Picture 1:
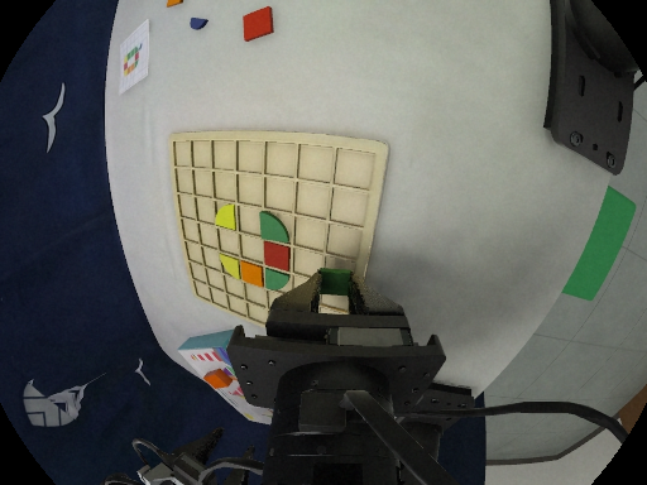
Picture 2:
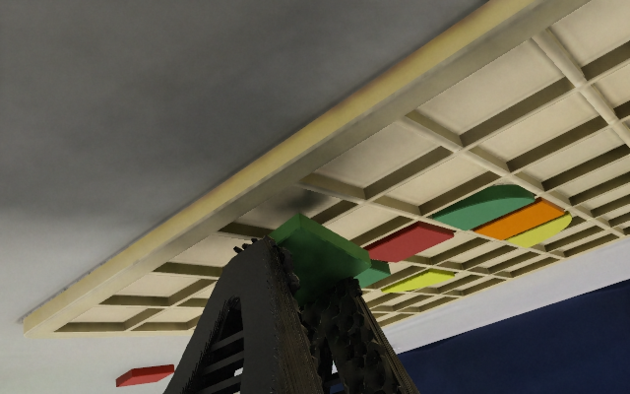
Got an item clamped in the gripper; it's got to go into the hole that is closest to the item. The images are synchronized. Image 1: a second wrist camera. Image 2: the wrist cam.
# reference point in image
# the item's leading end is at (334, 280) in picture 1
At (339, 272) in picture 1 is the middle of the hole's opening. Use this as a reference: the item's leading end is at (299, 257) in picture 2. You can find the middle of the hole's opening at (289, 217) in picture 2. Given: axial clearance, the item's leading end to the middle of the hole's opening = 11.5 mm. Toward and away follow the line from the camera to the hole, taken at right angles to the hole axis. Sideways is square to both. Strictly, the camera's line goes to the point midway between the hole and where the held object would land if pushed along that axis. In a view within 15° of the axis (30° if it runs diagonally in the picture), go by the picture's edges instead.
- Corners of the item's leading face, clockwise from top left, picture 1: (319, 267), (352, 269), (348, 292), (318, 290)
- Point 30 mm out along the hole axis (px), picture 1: (327, 293)
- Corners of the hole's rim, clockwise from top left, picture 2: (216, 231), (291, 184), (359, 203), (287, 242)
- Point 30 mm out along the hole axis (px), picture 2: (315, 328)
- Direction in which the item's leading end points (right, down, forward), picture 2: [-0.11, -0.74, 0.67]
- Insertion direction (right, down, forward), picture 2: [-0.23, -0.89, 0.40]
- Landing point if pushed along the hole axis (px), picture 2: (290, 217)
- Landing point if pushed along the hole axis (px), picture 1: (338, 273)
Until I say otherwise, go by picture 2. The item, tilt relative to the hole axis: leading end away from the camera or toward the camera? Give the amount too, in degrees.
Away, 18°
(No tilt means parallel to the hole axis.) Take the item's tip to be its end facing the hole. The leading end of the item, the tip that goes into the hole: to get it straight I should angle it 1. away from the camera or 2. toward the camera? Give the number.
2
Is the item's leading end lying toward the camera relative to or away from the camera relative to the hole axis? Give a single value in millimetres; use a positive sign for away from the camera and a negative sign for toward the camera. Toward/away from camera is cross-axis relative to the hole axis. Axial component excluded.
0
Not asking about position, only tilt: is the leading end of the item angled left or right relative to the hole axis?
Right
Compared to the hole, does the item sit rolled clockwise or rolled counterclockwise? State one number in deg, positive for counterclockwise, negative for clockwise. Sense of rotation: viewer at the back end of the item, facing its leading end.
0
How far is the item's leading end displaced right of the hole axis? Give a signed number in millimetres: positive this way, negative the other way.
0
